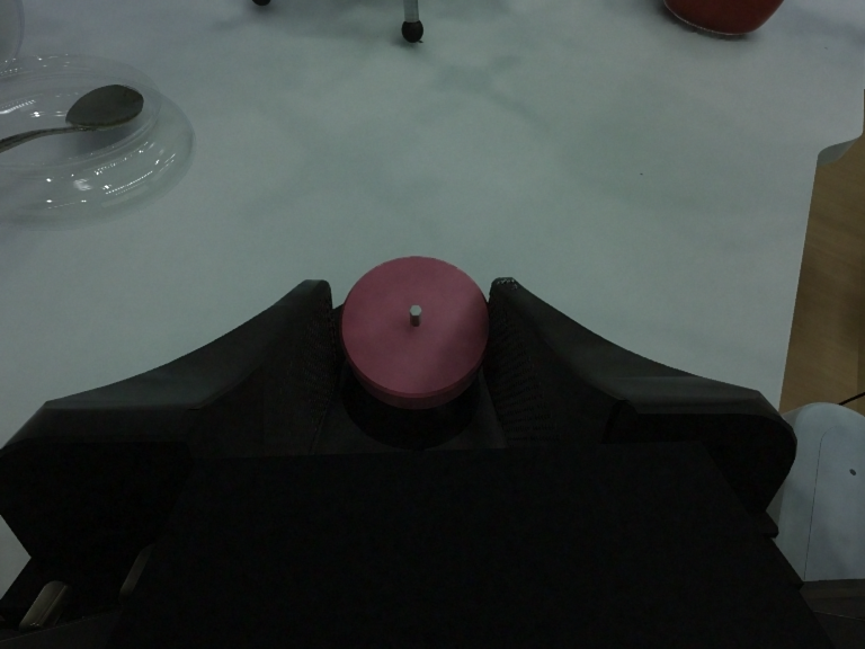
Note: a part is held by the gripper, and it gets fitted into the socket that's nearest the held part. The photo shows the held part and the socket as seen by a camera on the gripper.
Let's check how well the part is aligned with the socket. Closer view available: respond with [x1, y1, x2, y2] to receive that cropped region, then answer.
[250, 260, 510, 520]
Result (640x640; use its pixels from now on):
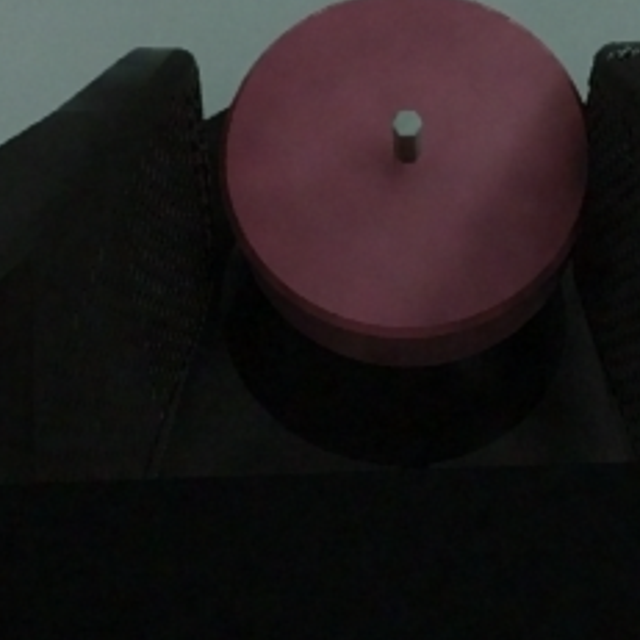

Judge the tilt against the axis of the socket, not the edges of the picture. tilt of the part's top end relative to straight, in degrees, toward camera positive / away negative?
+16°

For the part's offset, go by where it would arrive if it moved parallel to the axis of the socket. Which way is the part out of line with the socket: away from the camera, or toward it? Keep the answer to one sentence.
It is out of line away from the camera.

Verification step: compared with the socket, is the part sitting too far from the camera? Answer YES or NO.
YES

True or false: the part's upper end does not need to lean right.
false

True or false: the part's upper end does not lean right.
true

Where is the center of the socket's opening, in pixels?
[396, 300]

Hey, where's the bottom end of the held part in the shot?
[409, 199]

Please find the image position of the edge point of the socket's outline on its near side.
[364, 462]

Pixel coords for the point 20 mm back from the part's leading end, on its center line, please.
[406, 122]

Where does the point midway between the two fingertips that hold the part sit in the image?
[407, 115]

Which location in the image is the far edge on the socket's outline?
[423, 165]

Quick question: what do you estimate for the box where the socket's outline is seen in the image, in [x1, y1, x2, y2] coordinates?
[221, 162, 565, 465]

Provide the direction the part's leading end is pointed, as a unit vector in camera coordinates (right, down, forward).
[-0.02, 0.38, 0.93]

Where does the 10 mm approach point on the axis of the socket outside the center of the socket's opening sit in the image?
[406, 250]

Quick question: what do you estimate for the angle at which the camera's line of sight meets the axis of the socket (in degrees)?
31°

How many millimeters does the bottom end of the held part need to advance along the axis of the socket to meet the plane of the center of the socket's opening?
8.9 mm

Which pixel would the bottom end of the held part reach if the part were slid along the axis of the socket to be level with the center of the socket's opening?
[400, 244]
